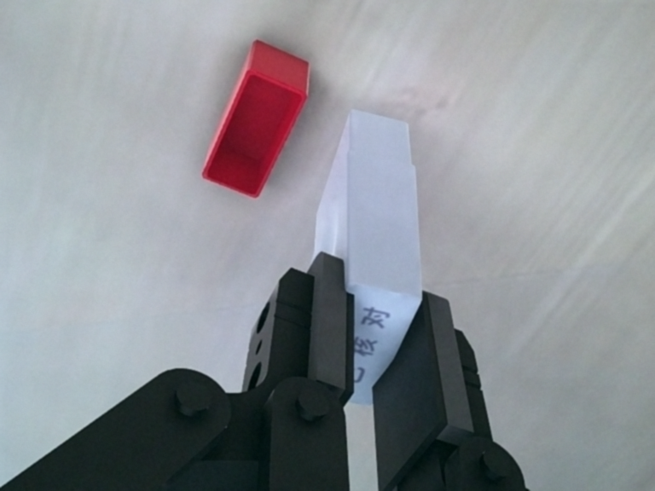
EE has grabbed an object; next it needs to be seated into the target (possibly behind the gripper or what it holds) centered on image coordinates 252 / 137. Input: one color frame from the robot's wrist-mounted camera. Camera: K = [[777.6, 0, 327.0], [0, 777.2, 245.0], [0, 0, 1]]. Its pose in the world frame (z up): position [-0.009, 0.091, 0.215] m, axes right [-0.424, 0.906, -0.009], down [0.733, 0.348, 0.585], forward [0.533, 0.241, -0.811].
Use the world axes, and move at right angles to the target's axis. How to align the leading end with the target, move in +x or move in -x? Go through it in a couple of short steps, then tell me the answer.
Move right ≈ -29.3 mm, along [-0.35, 0.94, 0.00]
Move away from the camera ≈ 1.9 mm, along [0.94, 0.35, 0.00]
x: -29.3 × -0.35 + 1.9 × 0.94 = 12.0 mm
Answer: +x
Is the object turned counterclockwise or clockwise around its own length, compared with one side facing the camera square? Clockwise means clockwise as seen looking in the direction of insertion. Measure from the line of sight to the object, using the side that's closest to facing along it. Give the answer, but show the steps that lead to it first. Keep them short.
Across its leading end, its midline runs from (332, 164) to (387, 178)
Square to the camera, that would run from (331, 171) to (389, 171)
So it's rolled about 16° clockwise
Answer: Clockwise
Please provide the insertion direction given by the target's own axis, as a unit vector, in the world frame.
[0.00, 0.00, -1.00]
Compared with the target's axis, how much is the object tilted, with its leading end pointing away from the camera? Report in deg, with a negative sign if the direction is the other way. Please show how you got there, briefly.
If it were straight, the object would be seen about 30° from end-on
It's seen about 35° from end-on
Its back end leans 35 - 30 = 5° away from the camera, so its leading end points toward the camera
Answer: -5
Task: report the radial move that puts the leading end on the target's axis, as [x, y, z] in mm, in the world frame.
[12.2, -26.8, 0.0]
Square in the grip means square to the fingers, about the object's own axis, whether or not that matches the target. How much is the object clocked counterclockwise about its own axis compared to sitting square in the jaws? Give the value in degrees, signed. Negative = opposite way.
10
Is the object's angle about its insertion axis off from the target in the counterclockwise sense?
Yes.
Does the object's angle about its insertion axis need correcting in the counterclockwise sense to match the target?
No.
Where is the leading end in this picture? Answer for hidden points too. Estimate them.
(360, 171)
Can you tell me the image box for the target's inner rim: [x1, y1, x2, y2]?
[204, 72, 304, 196]
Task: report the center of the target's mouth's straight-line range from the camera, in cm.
21.9 cm
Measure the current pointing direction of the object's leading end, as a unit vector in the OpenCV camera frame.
[0.03, -0.64, 0.77]
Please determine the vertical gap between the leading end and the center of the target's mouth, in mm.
17.9 mm
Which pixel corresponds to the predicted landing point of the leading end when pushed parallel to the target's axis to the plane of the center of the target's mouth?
(358, 138)
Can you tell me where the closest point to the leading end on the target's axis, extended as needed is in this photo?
(246, 170)
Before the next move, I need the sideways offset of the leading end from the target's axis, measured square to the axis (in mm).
29.4 mm
